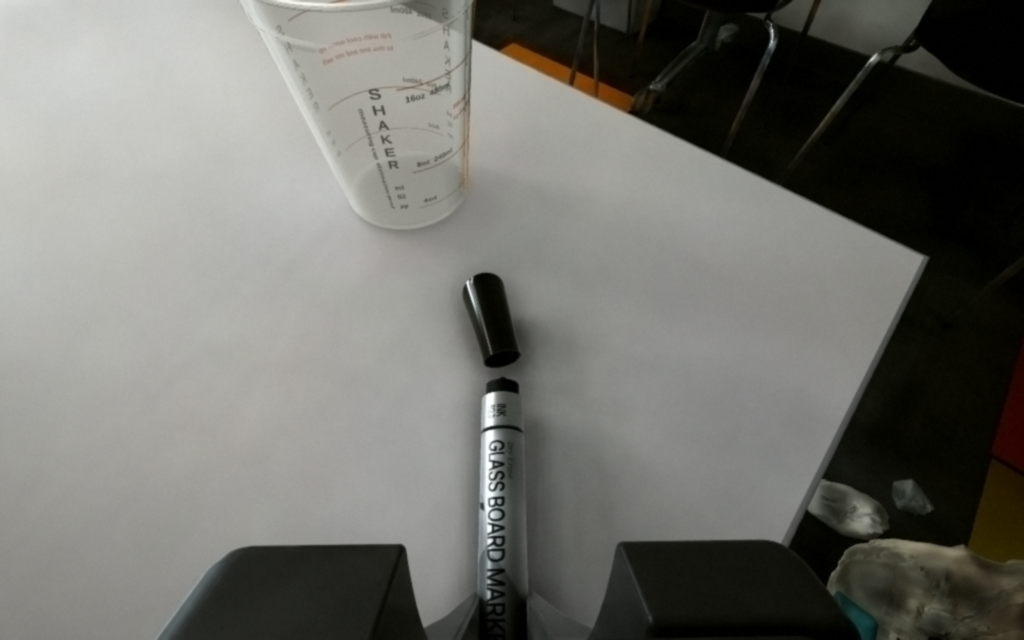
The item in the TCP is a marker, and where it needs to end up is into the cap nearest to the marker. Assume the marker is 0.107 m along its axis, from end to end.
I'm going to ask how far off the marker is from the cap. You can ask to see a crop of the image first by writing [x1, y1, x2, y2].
[370, 330, 570, 530]
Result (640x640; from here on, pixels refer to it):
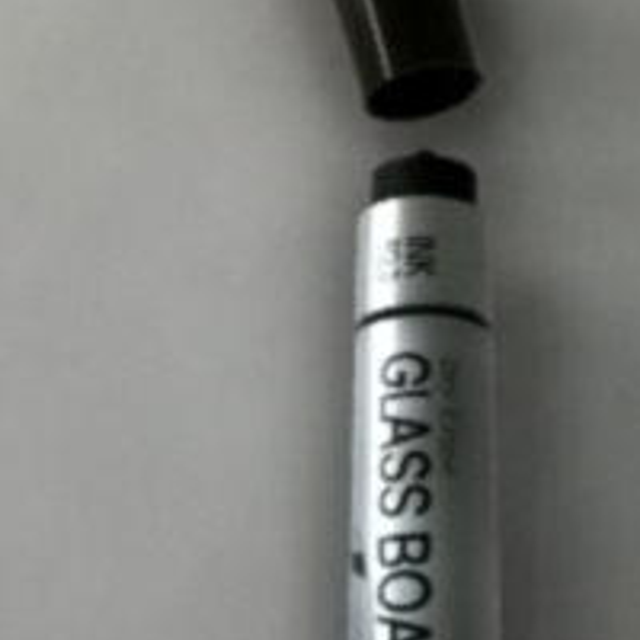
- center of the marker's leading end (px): (423, 150)
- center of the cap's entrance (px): (423, 92)
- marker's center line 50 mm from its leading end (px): (424, 572)
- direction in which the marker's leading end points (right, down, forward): [-0.01, -0.84, 0.54]
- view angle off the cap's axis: 65°
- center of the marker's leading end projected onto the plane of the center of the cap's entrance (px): (406, 87)
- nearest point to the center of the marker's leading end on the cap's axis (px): (440, 155)
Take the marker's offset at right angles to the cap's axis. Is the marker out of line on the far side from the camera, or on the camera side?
On the camera side, 2.9 mm.
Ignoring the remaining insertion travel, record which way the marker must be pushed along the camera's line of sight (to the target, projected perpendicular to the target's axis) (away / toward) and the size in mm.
Away, 2.9 mm
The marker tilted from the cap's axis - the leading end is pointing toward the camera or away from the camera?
away
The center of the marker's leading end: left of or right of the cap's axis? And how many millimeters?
left, 1.9 mm
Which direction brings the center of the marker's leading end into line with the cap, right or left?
right
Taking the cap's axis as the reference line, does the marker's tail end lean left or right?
left
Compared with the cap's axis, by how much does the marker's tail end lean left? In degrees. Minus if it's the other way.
13
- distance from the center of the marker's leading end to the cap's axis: 3.5 mm
